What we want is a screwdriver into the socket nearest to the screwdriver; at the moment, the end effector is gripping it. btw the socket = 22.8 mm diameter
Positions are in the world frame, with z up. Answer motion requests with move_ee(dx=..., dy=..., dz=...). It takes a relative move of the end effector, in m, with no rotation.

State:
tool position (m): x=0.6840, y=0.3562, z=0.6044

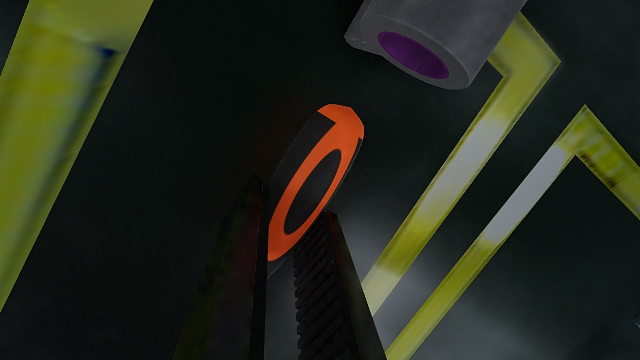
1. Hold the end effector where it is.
move_ee(dx=0.0000, dy=0.0000, dz=0.0000)
